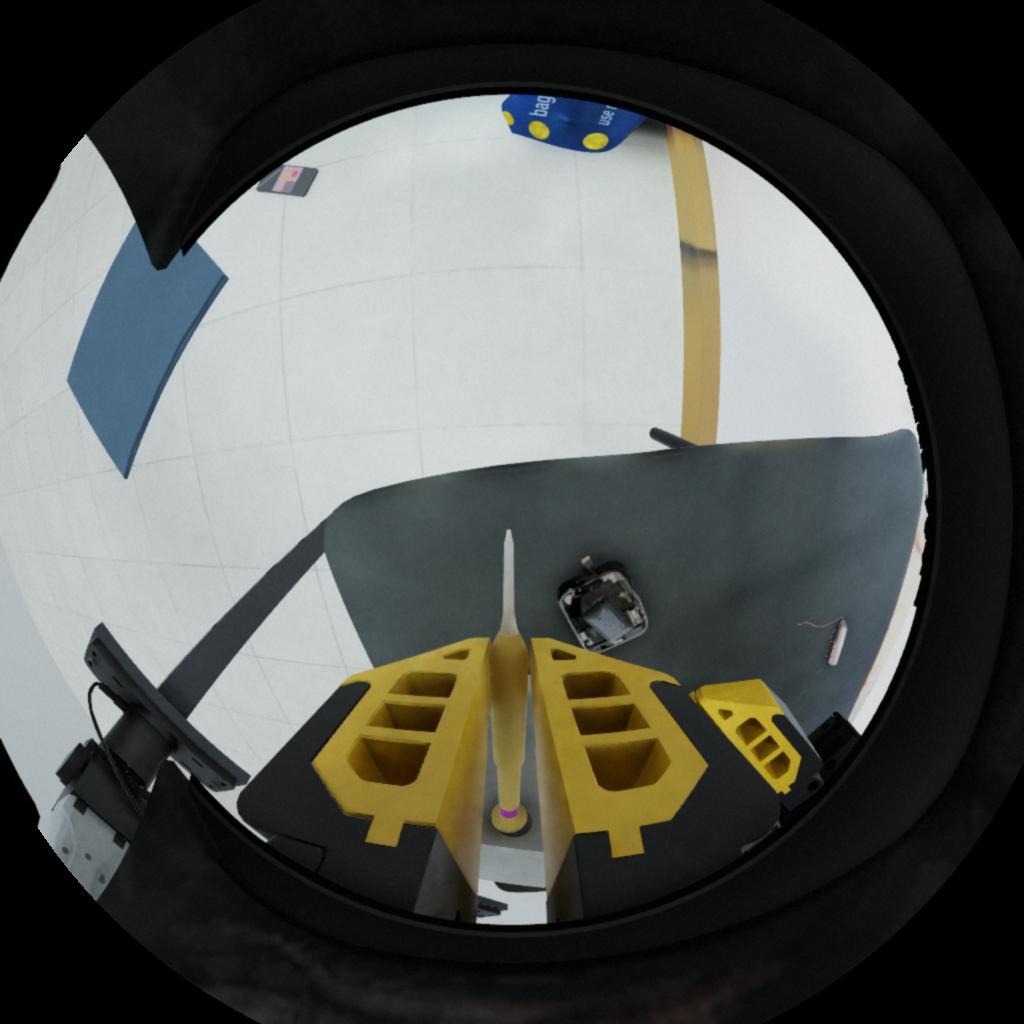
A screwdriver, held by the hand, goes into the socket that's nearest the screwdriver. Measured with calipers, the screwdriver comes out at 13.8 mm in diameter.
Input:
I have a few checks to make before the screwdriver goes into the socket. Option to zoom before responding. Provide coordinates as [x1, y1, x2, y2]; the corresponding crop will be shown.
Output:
[460, 760, 580, 880]
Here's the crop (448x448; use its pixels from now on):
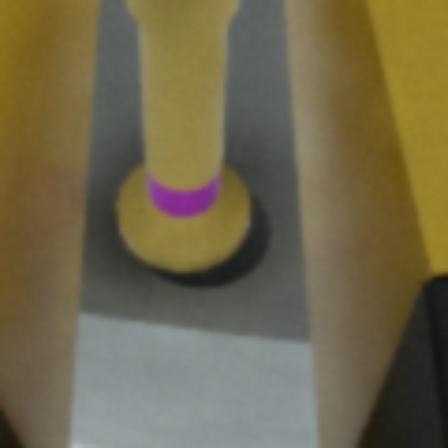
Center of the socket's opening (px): (202, 231)
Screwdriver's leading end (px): (183, 220)
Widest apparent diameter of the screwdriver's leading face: 131 px
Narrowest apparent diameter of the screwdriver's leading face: 107 px
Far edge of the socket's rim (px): (200, 176)
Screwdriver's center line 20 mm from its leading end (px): (183, 143)
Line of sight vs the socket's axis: 25 deg
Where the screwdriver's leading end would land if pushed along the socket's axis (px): (184, 230)
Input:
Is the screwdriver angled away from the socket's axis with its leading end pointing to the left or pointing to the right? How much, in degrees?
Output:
1 deg left
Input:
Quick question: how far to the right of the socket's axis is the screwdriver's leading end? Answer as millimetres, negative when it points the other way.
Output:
-1.9
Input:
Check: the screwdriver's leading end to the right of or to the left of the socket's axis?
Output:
Left
